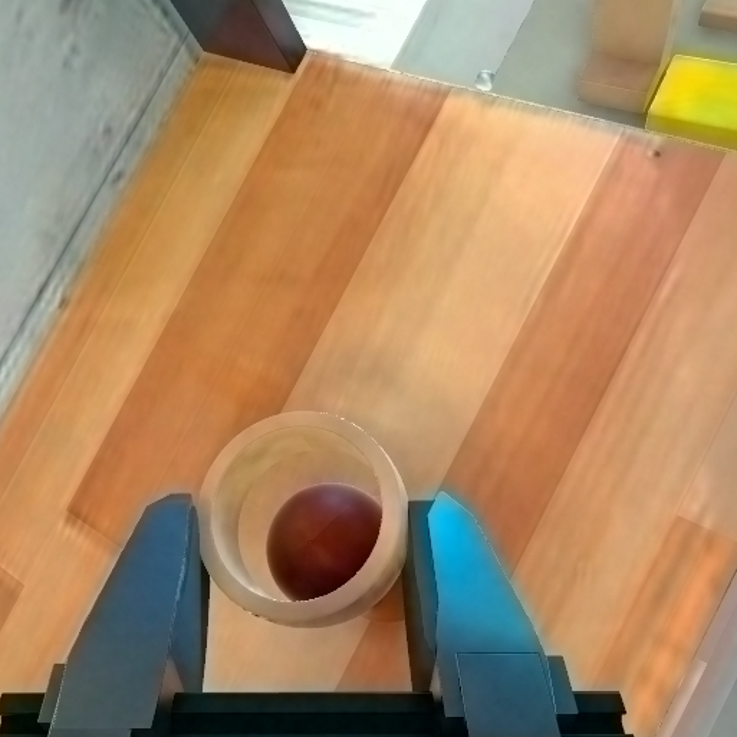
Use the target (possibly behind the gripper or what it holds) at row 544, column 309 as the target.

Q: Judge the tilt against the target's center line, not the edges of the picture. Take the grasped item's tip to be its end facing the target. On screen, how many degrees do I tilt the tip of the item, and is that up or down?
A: 8°, up

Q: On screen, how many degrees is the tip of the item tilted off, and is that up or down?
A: 8°, down

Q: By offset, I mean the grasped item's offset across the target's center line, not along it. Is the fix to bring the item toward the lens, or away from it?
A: Away from the lens, 1 mm.

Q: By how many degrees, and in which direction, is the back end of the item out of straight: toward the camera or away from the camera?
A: 3°, toward the camera
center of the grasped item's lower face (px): (313, 526)
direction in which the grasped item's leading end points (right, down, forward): [0.28, 0.35, 0.90]
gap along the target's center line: 0.004 m
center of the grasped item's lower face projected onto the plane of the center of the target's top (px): (319, 528)
